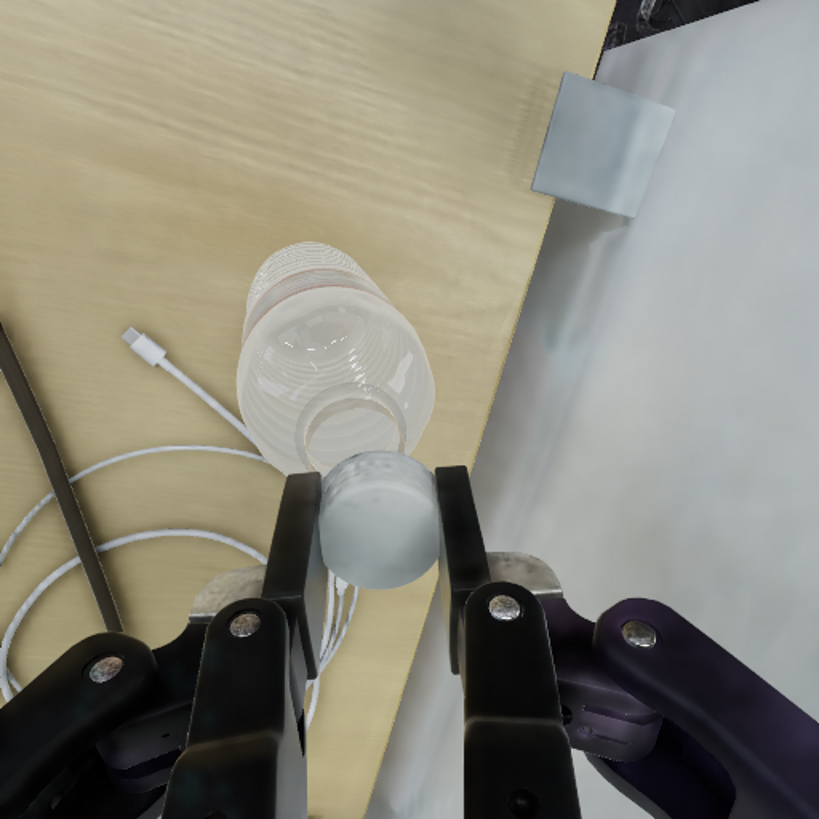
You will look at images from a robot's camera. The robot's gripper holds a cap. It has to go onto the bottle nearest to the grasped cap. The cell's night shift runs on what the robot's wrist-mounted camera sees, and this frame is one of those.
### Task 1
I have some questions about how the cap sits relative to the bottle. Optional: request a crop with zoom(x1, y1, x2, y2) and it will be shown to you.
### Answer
zoom(280, 280, 560, 560)
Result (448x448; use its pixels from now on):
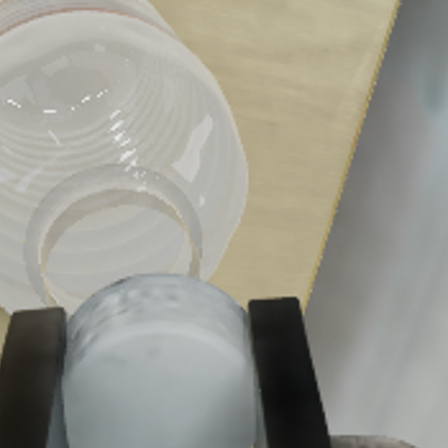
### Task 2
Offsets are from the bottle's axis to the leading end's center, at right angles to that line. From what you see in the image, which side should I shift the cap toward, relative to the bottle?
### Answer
The left
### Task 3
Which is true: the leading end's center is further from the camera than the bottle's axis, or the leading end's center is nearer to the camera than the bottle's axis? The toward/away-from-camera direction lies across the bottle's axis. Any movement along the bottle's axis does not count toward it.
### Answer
Further
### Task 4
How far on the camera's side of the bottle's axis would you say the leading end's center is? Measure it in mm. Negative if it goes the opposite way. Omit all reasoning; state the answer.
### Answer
-2.2
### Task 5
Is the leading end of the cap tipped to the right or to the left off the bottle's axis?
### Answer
Right
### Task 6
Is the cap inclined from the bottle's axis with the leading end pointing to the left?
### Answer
No
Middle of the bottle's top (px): [117, 258]
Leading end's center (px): [160, 365]
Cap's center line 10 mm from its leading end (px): [160, 406]
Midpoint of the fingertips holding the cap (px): [160, 355]
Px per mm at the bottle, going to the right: 6.0
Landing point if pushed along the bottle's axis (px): [128, 267]
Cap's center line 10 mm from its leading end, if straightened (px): [173, 405]
